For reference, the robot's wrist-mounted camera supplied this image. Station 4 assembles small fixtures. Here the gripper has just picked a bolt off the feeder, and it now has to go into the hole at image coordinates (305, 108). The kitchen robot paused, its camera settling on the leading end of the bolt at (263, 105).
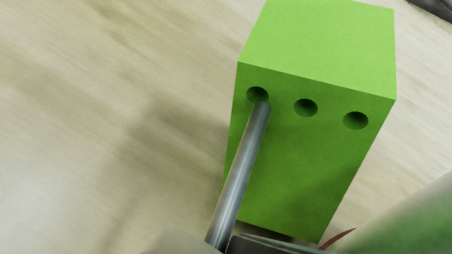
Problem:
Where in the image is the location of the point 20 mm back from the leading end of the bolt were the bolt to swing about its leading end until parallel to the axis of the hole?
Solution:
(241, 168)
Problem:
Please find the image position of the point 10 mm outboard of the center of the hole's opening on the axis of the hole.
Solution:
(298, 137)
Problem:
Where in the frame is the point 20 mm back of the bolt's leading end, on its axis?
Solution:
(240, 171)
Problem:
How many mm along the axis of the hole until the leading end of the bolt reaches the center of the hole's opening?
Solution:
1 mm
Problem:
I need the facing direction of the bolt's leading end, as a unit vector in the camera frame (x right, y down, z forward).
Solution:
[0.30, -0.71, 0.64]
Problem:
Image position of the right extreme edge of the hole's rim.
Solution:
(317, 111)
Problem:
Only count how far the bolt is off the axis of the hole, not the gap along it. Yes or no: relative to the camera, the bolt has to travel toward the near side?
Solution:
Yes
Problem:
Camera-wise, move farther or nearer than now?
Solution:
Nearer
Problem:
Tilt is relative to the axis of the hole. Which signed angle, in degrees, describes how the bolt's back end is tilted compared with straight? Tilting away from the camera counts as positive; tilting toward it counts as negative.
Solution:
+4°
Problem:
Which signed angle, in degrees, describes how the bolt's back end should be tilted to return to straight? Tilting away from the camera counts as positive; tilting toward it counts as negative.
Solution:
-4°
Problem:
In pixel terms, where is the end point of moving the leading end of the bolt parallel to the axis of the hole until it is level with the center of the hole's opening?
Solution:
(264, 102)
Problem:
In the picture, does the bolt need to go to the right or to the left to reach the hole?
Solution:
It needs to go to the right.
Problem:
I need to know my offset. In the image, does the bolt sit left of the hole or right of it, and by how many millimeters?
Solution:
Left of it, 10 mm
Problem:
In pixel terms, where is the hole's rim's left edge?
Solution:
(293, 104)
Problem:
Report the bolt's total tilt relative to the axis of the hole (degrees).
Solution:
4
